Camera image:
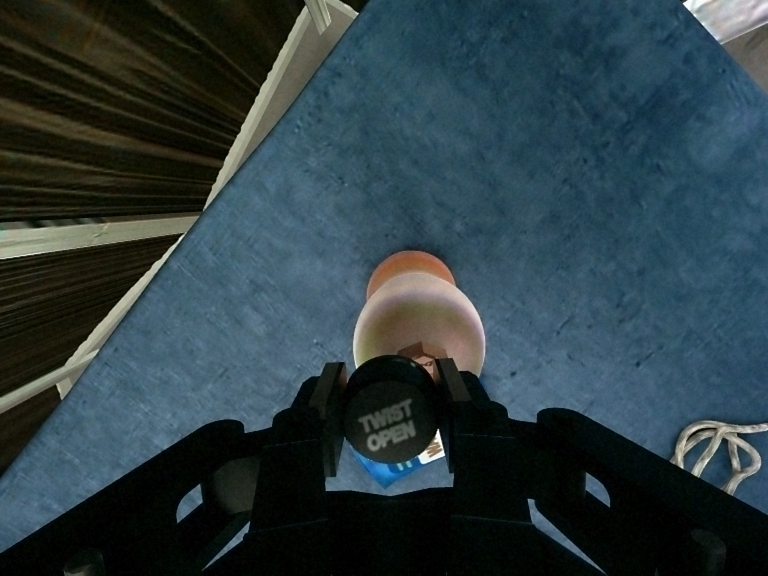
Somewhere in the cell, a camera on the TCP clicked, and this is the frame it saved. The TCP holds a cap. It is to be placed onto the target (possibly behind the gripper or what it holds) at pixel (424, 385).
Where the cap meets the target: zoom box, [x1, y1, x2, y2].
[270, 290, 490, 510]
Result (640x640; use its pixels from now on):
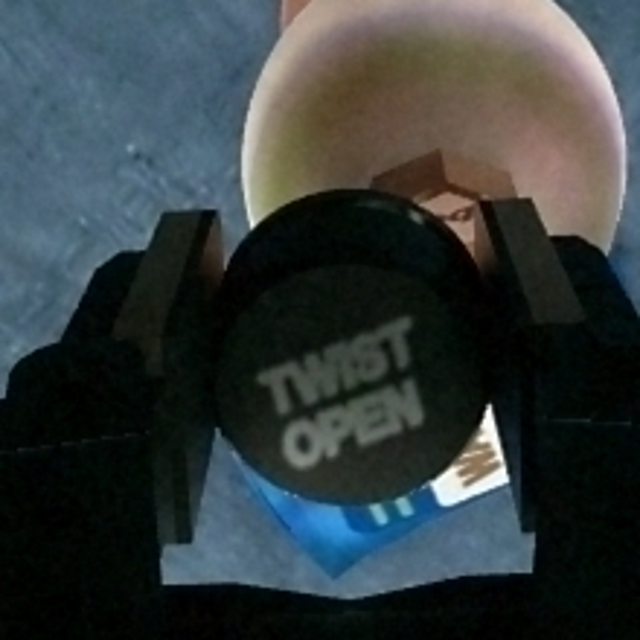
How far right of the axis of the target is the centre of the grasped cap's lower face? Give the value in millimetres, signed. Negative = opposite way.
-13
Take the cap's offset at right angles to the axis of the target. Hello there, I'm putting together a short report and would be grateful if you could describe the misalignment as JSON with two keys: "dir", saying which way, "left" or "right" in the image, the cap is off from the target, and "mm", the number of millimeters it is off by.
{"dir": "left", "mm": 13}
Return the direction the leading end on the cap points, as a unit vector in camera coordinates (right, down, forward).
[0.01, -0.22, 0.97]
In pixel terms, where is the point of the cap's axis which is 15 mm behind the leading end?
[352, 379]
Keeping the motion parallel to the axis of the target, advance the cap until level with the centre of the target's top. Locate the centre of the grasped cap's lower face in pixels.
[351, 263]
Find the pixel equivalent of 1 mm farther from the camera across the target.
7.0
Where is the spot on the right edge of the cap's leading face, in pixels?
[486, 302]
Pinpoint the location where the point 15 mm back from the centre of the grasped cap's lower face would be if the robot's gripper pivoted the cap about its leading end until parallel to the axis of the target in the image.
[351, 376]
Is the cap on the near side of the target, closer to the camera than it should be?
Yes
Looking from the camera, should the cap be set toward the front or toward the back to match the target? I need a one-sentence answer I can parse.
It should be set toward the back.
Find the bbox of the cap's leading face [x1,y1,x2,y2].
[217, 188, 486, 434]
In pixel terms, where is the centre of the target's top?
[450, 278]
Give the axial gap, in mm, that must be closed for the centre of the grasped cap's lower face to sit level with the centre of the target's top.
15 mm
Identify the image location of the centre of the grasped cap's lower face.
[351, 314]
